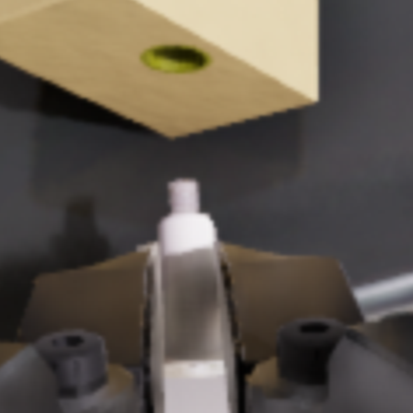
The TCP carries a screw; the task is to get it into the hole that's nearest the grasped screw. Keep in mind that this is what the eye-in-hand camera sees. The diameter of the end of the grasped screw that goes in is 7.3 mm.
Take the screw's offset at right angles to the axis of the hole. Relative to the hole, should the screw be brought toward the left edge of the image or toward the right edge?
It should be brought toward the left edge.
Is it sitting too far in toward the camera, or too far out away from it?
Too far out away from it
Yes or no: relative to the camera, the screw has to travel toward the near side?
Yes
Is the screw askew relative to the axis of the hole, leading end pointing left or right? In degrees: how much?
5° left
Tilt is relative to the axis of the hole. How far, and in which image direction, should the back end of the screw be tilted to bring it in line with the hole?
5° to the left
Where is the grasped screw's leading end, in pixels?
x=183, y=182
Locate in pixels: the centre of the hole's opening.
x=176, y=59
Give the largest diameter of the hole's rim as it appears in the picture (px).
60
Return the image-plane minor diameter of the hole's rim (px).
24
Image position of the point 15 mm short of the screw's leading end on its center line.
x=189, y=299
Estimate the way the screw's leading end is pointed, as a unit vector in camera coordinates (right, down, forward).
[-0.06, -0.87, 0.49]
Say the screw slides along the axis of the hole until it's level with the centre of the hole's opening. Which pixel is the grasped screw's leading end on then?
x=187, y=66
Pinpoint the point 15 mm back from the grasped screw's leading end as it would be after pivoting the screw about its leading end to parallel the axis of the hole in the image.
x=178, y=299
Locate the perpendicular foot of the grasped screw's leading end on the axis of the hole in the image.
x=170, y=175
